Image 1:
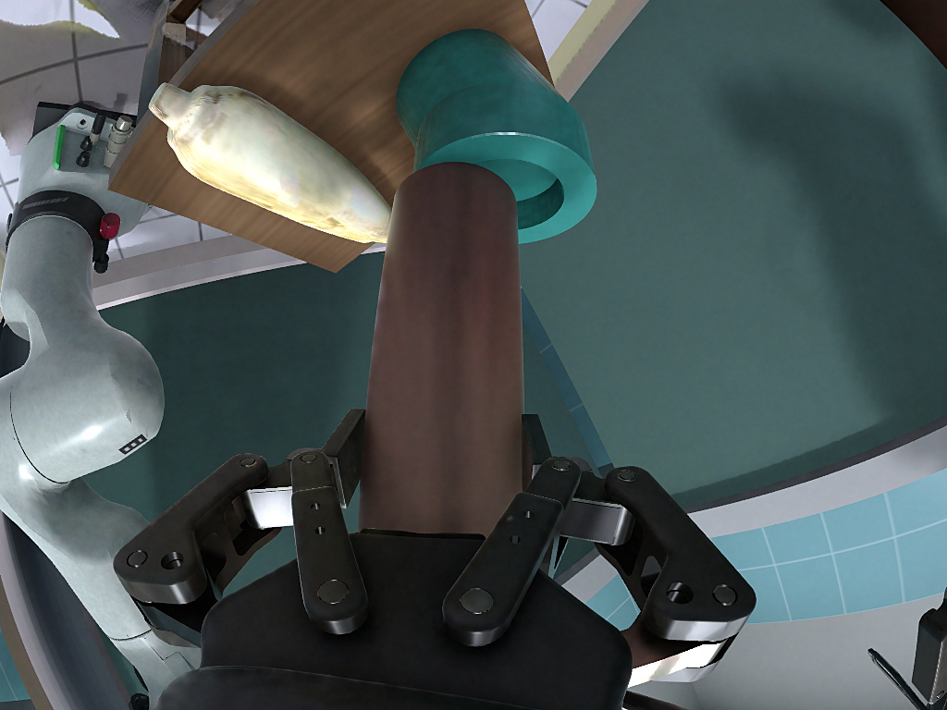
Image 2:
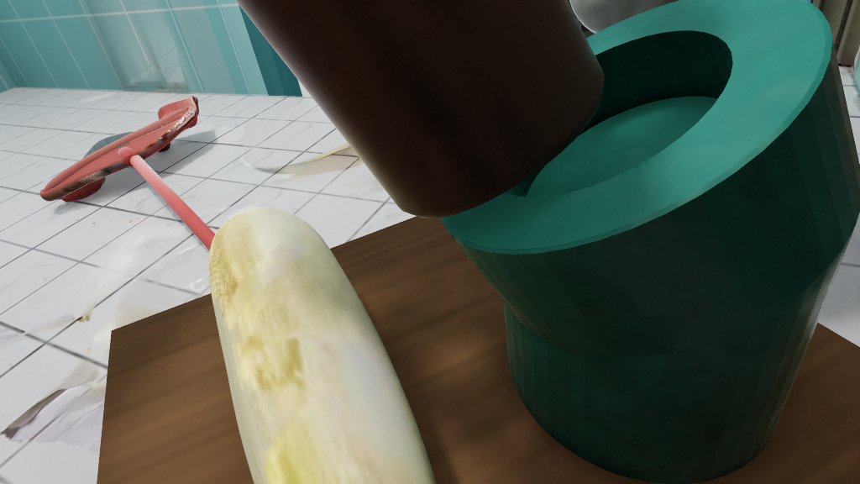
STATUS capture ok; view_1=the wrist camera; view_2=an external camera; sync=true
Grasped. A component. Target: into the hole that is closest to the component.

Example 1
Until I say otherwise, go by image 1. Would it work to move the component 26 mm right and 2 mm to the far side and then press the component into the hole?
No. Tilt the component's tail end 6 degrees to the far side, pivoting on its leading end. Then make that move, and guide it straight in.
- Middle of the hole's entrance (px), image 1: (504, 198)
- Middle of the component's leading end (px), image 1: (455, 203)
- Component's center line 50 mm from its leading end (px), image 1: (450, 283)
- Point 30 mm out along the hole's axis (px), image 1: (505, 246)
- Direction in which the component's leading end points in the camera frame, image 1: [0.02, -0.93, 0.36]
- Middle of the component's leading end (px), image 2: (497, 145)
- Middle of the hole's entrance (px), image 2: (593, 109)
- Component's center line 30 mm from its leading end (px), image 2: (436, 50)
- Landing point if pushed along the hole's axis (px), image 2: (506, 158)
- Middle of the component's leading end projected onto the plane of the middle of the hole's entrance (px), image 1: (455, 196)
